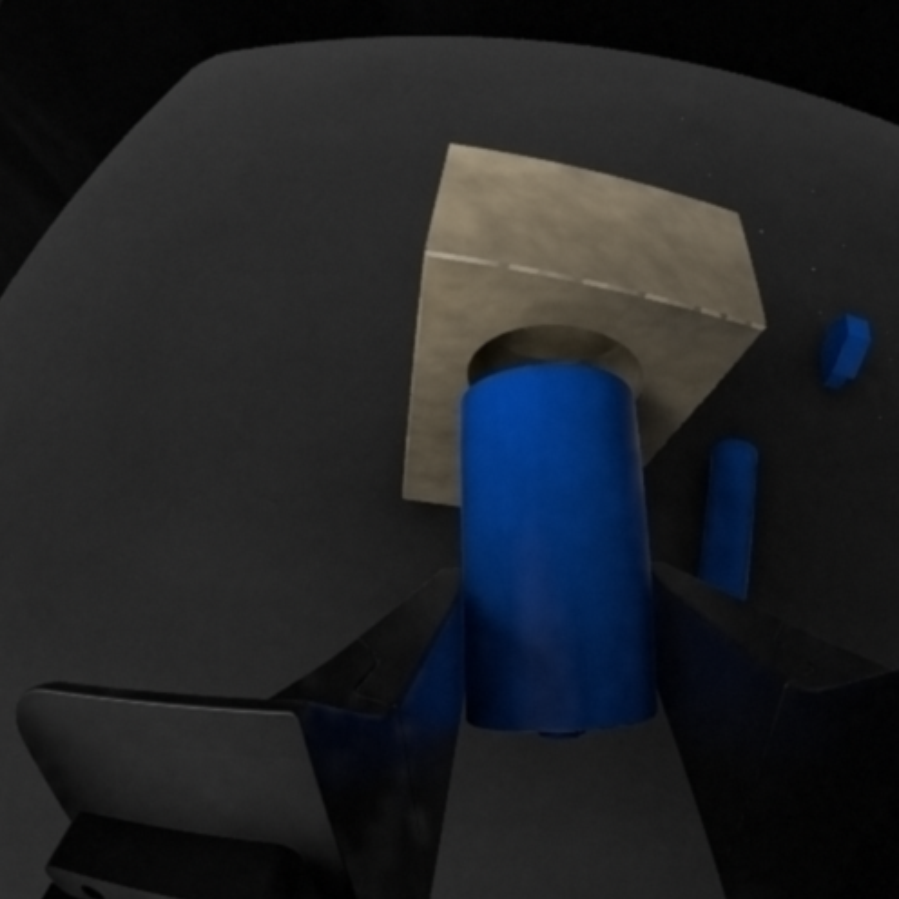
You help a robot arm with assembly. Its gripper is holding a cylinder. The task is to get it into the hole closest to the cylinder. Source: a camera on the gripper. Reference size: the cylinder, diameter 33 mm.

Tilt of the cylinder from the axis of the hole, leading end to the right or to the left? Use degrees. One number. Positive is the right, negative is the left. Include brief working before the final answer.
Leading end at [546, 402]
50 mm back along its center line: [560, 672]
If it were straight, that would be at [530, 670]
The difference has a component of 30.2 px to the right
At about 5.99 px/mm, that's 30.2 / 5.99 = 5.0 mm
Its tail end leans asin(5.0 / 50) = 6° that way, so its leading end points to the left
Final answer: -6
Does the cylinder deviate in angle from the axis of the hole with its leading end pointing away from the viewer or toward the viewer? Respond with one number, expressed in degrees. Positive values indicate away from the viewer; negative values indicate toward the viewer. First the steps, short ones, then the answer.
If it were straight, the cylinder would be seen about 57° from end-on
It's seen about 66° from end-on
Its tail end leans 66 - 57 = 9° away from the viewer, so its leading end points toward the viewer
Final answer: -9
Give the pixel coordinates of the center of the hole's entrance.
[555, 382]
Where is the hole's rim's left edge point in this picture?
[466, 378]
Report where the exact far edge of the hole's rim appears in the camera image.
[553, 427]
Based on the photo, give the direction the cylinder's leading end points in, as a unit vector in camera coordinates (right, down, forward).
[-0.03, -0.98, 0.22]
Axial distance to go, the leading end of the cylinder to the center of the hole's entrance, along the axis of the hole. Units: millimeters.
4.4 mm
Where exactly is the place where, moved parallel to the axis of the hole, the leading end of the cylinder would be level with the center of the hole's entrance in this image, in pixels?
[547, 383]
